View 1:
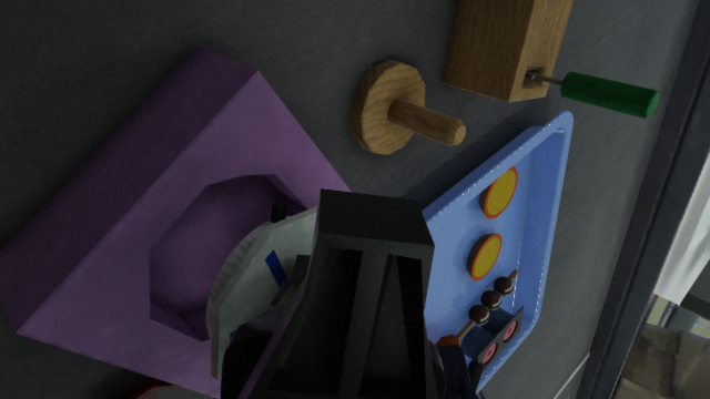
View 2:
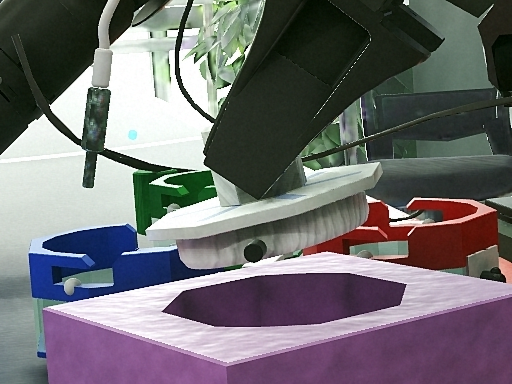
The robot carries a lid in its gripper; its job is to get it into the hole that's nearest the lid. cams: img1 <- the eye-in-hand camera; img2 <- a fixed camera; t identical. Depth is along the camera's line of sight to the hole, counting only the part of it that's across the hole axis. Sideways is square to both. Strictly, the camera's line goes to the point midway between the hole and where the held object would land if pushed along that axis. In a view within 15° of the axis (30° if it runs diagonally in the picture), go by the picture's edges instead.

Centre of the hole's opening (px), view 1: [237, 259]
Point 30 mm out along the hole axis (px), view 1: [276, 294]
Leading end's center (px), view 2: [276, 241]
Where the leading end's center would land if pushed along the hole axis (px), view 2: [280, 296]
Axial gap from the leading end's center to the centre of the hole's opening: 18.4 mm
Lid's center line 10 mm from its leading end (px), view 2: [269, 212]
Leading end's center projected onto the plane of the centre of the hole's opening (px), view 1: [241, 263]
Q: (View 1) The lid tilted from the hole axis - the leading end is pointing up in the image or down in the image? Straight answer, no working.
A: Down
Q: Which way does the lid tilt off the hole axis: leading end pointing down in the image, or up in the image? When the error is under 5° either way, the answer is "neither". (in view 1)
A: Down
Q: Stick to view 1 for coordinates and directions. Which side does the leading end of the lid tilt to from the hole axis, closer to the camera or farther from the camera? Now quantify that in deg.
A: 7° closer
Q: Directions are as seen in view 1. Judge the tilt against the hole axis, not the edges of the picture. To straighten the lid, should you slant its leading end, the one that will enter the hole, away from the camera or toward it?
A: away
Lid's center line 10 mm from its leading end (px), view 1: [281, 294]
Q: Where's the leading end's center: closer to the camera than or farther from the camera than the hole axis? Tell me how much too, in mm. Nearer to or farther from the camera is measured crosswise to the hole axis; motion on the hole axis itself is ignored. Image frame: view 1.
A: 3.8 mm farther
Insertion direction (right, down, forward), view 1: [-0.68, -0.39, 0.62]
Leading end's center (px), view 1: [264, 284]
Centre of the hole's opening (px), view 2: [286, 297]
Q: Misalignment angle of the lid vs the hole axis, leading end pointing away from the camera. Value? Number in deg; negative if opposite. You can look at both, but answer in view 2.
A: -1
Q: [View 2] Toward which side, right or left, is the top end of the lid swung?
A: left
